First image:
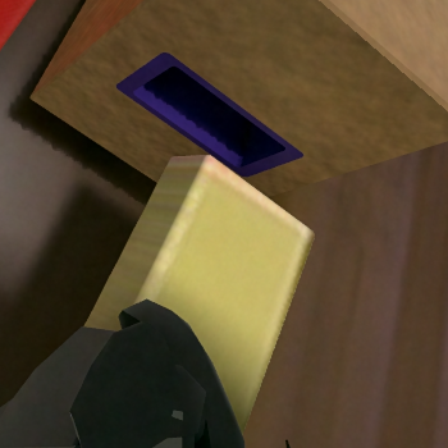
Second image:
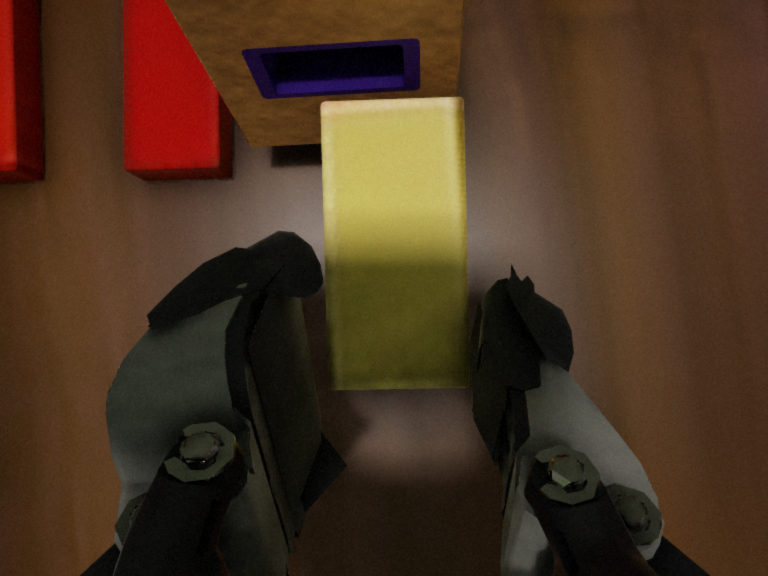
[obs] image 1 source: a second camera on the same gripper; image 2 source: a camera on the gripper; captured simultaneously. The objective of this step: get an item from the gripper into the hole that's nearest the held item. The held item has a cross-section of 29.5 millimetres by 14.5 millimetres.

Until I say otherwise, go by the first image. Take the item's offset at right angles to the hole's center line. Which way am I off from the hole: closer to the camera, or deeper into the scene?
Deeper into the scene.
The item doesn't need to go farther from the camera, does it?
No, it doesn't.
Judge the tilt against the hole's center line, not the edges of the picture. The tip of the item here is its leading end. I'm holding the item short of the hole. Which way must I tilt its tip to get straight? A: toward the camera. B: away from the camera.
B
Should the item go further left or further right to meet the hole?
left
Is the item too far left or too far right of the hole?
right
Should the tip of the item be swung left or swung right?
It should be swung left.
